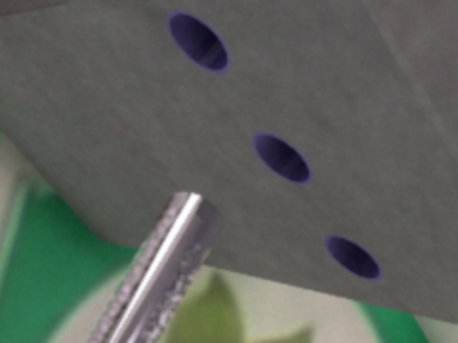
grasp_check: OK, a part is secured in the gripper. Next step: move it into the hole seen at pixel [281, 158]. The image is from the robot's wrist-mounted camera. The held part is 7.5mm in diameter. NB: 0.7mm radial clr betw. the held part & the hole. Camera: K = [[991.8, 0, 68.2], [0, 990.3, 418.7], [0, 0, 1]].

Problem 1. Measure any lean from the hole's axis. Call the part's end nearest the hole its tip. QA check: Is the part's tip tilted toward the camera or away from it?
The tip is tilted 13° away from the camera.

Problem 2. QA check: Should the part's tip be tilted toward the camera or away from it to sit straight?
The tip should be tilted 13° toward the camera.

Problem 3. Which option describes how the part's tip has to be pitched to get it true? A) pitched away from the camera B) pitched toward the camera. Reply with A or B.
B

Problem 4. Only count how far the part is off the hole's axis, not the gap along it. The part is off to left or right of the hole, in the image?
Left

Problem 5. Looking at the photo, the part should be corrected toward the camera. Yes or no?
No

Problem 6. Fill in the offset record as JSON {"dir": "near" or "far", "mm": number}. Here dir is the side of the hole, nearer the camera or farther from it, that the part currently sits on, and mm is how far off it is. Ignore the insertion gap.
{"dir": "near", "mm": 9.1}

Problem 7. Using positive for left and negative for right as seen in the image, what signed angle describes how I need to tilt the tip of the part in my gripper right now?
-8°
